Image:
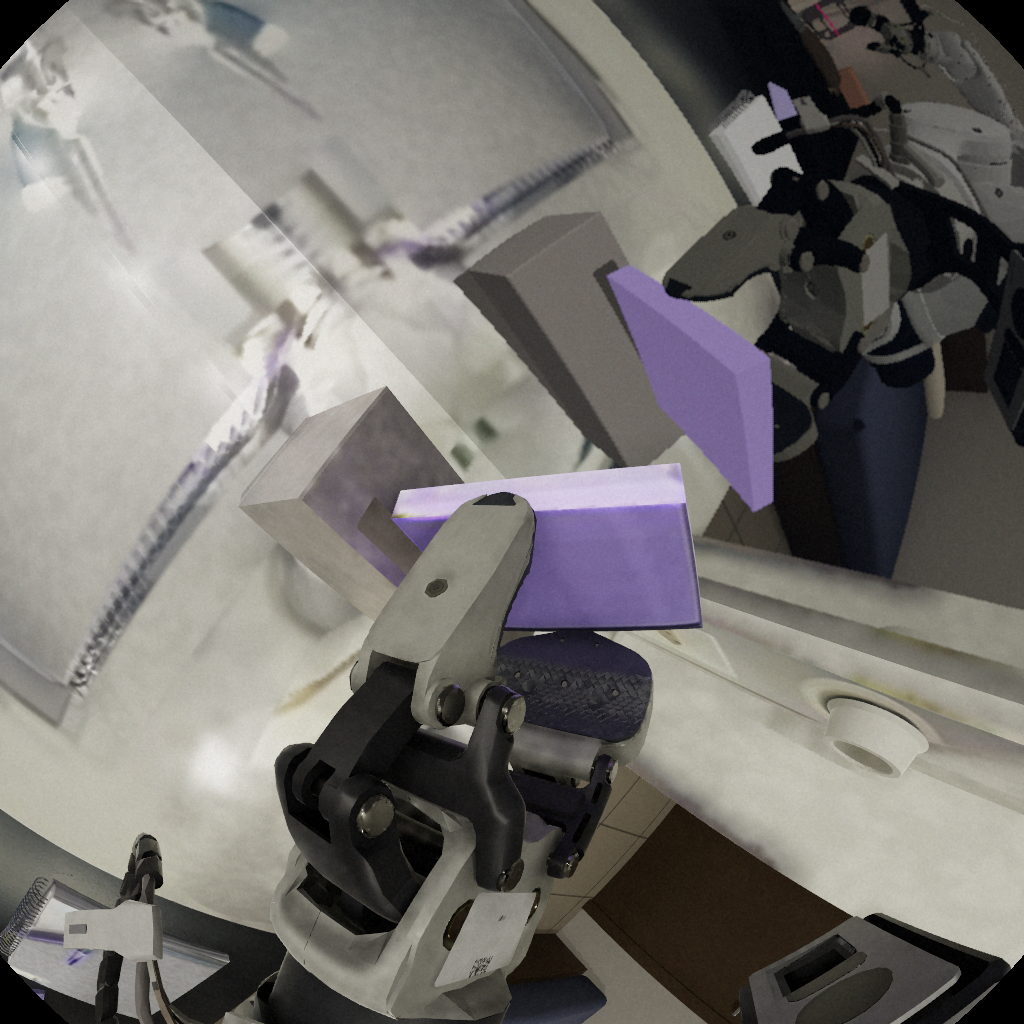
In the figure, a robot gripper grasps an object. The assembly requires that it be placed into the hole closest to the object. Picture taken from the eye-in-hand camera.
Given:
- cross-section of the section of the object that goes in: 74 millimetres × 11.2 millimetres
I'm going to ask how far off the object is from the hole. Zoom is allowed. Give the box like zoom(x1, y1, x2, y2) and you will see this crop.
zoom(190, 310, 770, 890)
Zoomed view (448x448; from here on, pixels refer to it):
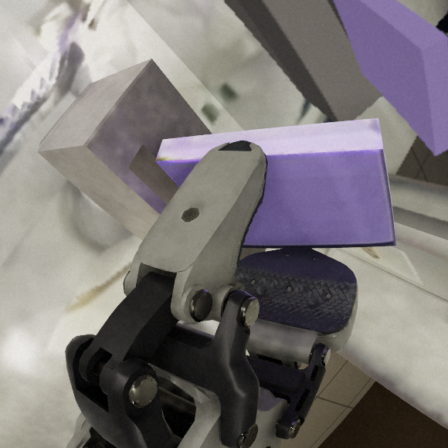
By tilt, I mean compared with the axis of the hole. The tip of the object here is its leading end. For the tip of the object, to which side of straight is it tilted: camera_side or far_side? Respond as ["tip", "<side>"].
["tip", "camera_side"]
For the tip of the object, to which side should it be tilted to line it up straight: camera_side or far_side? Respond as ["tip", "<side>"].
["tip", "far_side"]
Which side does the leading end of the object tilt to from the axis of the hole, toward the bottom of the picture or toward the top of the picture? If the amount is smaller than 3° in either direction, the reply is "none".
down
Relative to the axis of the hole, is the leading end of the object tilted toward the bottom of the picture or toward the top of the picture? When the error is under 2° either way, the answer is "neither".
down
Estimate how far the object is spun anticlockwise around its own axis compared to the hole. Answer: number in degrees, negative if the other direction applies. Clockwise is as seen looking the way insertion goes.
3
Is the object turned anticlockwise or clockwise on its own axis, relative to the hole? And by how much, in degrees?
3° anticlockwise
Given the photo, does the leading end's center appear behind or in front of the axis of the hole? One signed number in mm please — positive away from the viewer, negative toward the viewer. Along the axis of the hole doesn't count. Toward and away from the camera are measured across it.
0.5
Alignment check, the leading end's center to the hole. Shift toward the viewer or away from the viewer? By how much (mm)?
0.5 mm toward
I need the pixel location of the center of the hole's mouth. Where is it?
(189, 208)
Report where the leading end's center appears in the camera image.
(204, 202)
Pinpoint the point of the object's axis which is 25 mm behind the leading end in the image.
(256, 200)
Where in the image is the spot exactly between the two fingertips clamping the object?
(285, 195)
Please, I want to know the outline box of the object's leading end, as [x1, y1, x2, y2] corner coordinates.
[155, 139, 239, 245]
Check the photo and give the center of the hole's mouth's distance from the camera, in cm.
16.5 cm
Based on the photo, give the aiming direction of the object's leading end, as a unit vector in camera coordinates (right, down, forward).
[-0.90, 0.08, 0.43]
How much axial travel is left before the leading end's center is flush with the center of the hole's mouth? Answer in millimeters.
8.5 mm
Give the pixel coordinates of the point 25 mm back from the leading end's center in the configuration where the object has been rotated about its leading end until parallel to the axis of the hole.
(249, 205)
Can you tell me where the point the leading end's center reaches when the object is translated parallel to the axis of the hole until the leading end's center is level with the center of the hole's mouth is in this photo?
(191, 201)
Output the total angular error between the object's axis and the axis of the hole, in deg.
13
